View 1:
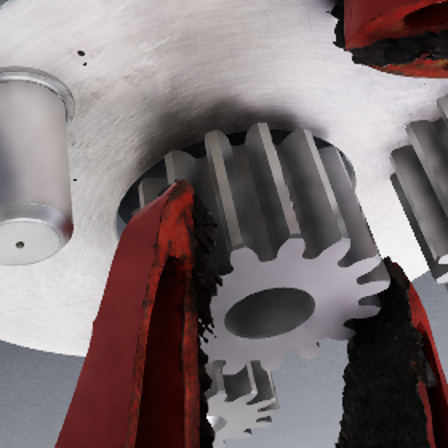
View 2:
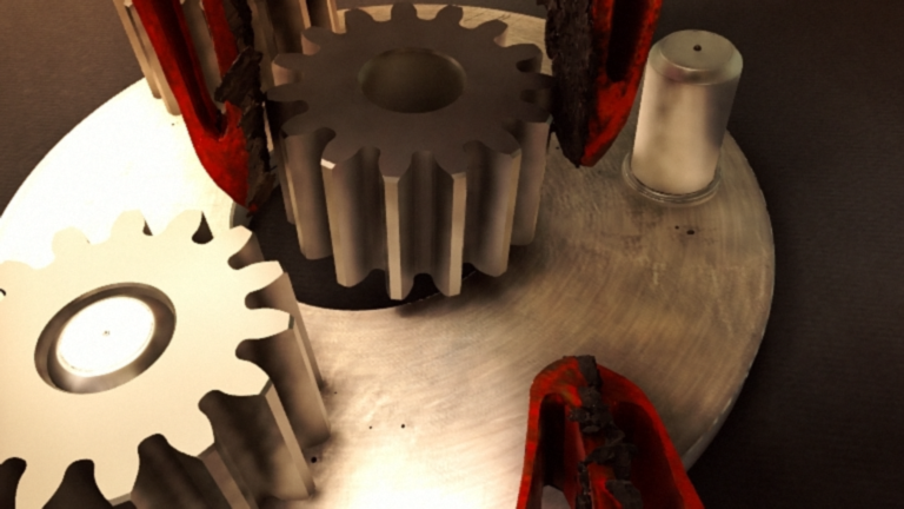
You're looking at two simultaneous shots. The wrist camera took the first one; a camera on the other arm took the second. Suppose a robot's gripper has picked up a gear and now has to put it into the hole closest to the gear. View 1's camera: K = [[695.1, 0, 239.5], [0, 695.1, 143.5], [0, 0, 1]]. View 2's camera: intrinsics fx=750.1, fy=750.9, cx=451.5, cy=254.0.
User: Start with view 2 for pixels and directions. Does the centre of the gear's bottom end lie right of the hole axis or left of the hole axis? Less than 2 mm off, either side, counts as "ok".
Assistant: Right

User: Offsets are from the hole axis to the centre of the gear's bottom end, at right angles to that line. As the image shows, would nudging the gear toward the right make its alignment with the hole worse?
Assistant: Yes

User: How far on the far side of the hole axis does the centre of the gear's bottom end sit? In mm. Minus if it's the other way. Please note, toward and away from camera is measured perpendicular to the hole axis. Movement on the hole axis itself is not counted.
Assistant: -7

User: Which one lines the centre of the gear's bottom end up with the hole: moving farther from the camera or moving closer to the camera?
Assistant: Farther

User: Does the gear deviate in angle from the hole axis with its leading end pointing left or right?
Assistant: Left

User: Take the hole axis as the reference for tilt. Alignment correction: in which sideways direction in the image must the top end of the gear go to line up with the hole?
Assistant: Left

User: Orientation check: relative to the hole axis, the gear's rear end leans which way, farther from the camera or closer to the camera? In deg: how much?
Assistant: Closer, 3 degrees

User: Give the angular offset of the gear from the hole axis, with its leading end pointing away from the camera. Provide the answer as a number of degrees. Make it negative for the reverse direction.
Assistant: 3
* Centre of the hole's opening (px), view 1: (238, 212)
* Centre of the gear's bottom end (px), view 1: (242, 201)
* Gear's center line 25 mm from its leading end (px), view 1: (269, 312)
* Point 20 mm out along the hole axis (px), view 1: (259, 297)
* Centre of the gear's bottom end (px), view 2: (414, 202)
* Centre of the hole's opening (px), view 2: (373, 198)
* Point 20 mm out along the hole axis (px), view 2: (356, 107)
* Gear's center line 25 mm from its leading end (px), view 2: (412, 80)
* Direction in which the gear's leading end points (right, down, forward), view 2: [-0.03, 0.65, 0.76]
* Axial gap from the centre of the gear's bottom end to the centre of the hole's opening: 4 mm
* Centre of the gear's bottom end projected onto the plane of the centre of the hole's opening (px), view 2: (416, 220)
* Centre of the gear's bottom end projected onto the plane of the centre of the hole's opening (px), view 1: (237, 183)
